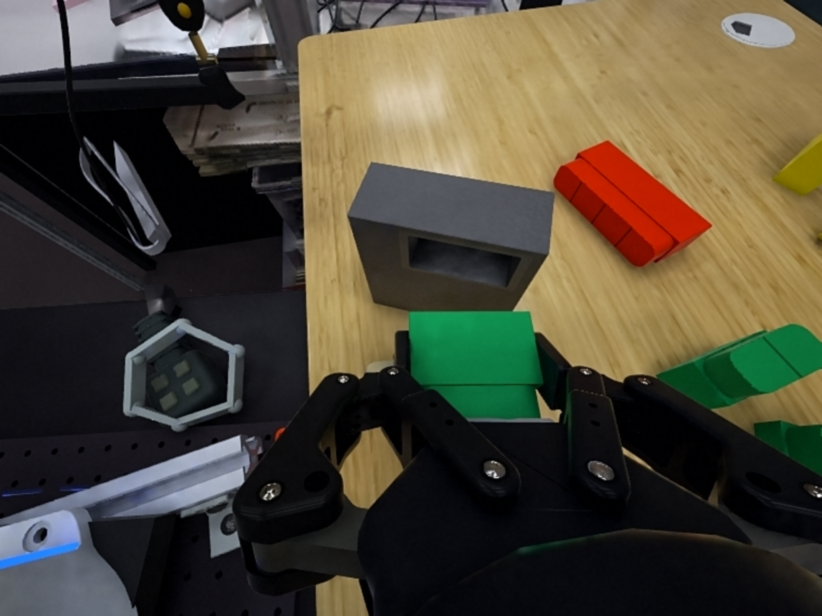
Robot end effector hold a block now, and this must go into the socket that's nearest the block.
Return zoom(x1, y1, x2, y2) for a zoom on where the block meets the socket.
zoom(340, 180, 630, 470)
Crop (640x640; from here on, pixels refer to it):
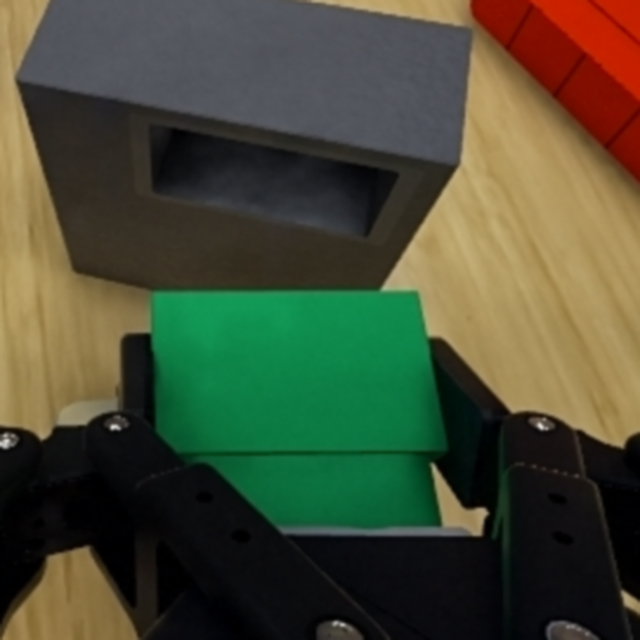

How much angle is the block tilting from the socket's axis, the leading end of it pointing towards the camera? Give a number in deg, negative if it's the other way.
-1

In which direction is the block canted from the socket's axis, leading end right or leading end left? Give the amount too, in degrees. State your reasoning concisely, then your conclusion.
Leading end at (275, 318)
30 mm back along its center line: (286, 435)
If it were straight, that would be at (251, 432)
The difference has a component of 34.8 px right
At about 4.35 px/mm, that's 34.8 / 4.35 = 8.0 mm
Its back end leans asin(8.0 / 30) = 15° that way, so its leading end points left
So: left, 15 degrees

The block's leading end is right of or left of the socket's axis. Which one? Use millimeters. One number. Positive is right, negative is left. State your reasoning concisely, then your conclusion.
Leading end at (275, 318), socket at (263, 183)
Gap along the axis ≈ 37.4 mm
Pushed straight in, it lands at (300, 197)
Its miss has a component of 38.3 px right
Scale that way ≈ 3.68 px/mm
Offset = 38.3 / 3.68 = 10.4 mm
So: +10.4

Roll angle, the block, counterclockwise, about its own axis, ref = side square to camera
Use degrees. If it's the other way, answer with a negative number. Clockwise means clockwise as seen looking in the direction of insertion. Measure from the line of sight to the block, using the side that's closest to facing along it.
-12

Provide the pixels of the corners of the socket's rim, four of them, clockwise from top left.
(148, 122), (400, 172), (367, 238), (152, 192)

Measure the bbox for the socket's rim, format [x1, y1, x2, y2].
[148, 122, 400, 238]

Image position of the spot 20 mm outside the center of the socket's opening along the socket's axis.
(249, 245)

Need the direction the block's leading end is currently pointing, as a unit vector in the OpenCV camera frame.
[-0.01, -0.89, 0.46]
